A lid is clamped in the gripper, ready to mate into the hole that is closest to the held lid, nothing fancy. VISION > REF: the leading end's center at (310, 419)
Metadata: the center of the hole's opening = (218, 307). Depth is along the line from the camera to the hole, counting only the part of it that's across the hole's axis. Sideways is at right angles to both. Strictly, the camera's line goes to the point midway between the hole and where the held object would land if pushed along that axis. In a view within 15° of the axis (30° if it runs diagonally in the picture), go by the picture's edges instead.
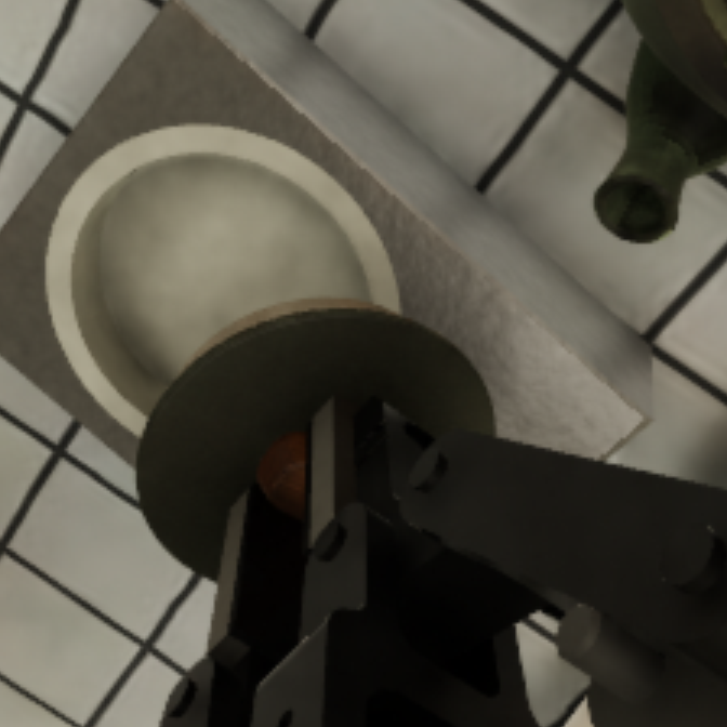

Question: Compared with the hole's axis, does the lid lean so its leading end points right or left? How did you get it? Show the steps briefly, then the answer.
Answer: Leading end at (310, 419)
10 mm back along its center line: (319, 456)
If it were straight, that would be at (293, 447)
The difference has a component of 26.2 px right
At about 5.93 px/mm, that's 26.2 / 5.93 = 4.4 mm
Its tail end leans asin(4.4 / 10) = 26° that way, so its leading end points left
So: Left
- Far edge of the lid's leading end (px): (237, 522)
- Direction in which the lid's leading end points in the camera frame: [-0.22, -0.50, 0.84]
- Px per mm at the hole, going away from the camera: 4.5
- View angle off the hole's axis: 31°
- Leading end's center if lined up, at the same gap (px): (177, 352)
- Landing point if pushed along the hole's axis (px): (339, 368)
